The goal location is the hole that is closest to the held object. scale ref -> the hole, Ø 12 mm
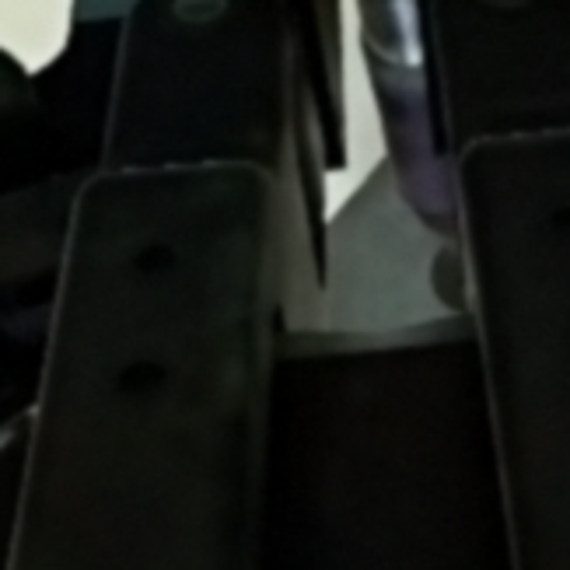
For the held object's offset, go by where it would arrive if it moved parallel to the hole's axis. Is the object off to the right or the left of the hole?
It's off to the left.

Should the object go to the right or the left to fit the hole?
It should go to the right.

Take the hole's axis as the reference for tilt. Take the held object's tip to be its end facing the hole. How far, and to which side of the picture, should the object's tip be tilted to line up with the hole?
5° to the right

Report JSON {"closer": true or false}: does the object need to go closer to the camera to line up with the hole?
{"closer": false}

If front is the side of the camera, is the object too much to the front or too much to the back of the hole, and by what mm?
Too much to the front, 1 mm.
